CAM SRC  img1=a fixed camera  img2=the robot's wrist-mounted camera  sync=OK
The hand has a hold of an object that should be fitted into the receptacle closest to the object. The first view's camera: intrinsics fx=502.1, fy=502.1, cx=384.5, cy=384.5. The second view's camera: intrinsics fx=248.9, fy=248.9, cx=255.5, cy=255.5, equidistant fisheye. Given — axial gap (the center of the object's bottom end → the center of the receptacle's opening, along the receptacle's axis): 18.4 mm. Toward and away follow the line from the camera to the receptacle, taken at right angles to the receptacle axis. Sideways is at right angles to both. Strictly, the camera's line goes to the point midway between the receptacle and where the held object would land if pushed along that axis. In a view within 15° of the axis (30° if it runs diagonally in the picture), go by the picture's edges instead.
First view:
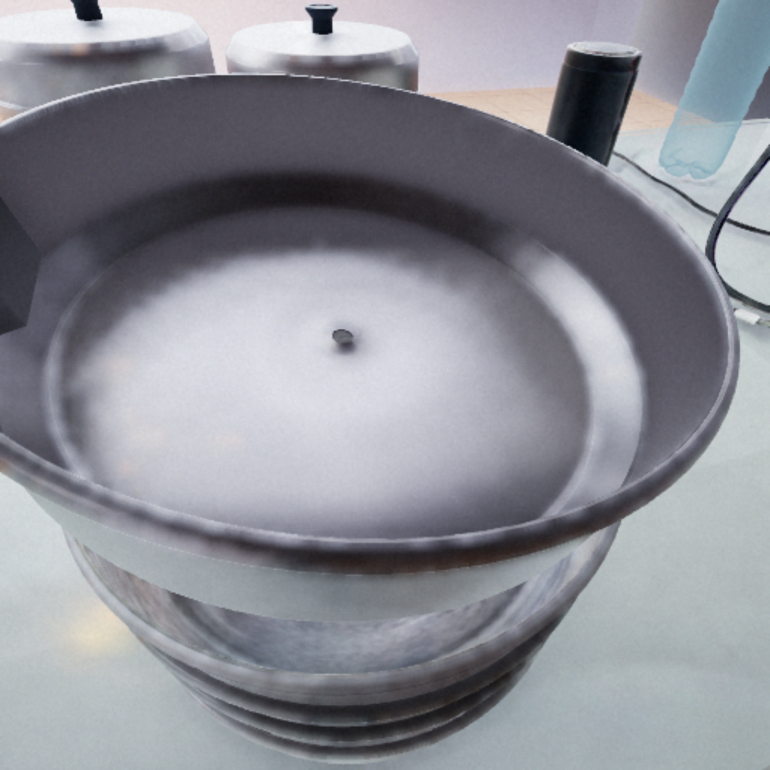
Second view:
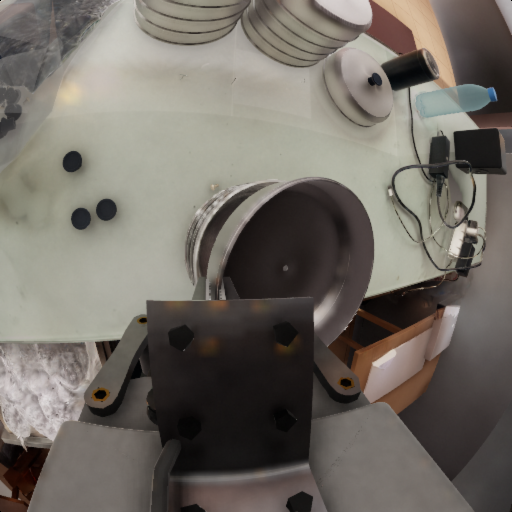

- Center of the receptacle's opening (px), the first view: [351, 389]
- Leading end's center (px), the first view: [341, 341]
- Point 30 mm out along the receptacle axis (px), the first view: [348, 303]
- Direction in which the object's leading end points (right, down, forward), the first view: [-0.14, 0.68, 0.72]
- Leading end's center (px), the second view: [284, 267]
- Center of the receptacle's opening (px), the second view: [276, 263]
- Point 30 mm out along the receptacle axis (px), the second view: [293, 270]
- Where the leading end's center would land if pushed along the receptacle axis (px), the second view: [274, 263]
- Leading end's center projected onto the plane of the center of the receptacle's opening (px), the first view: [344, 390]

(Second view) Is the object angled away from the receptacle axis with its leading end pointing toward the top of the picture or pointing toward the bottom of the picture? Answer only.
Up

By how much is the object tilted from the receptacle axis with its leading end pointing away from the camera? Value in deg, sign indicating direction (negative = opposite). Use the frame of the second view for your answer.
-7

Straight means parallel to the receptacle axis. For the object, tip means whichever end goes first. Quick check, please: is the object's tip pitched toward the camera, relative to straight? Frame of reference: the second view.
Yes

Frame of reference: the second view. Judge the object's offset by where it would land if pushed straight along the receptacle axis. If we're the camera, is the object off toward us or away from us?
toward us

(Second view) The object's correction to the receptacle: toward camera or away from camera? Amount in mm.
Away from camera, 2.0 mm.
